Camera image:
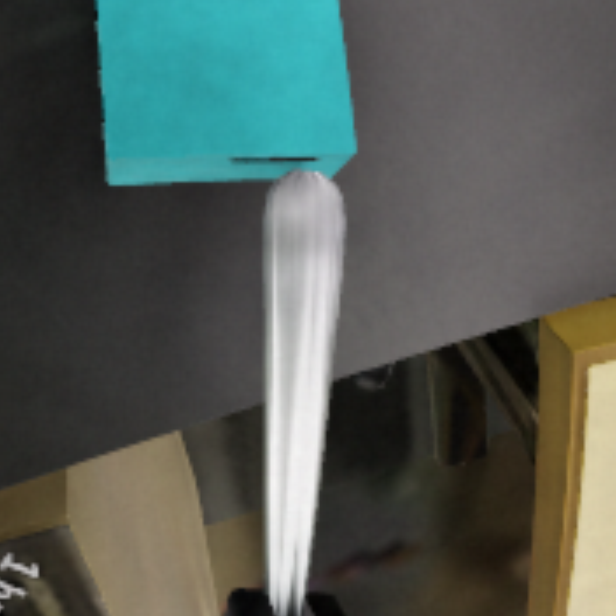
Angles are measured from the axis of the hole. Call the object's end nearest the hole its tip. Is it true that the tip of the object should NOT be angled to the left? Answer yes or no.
no

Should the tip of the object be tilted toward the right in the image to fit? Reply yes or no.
no

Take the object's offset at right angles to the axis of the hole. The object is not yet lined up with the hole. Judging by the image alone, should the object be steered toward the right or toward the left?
Toward the left

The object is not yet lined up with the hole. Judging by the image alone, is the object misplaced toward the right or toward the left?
Toward the right

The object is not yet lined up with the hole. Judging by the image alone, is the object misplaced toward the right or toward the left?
Toward the right
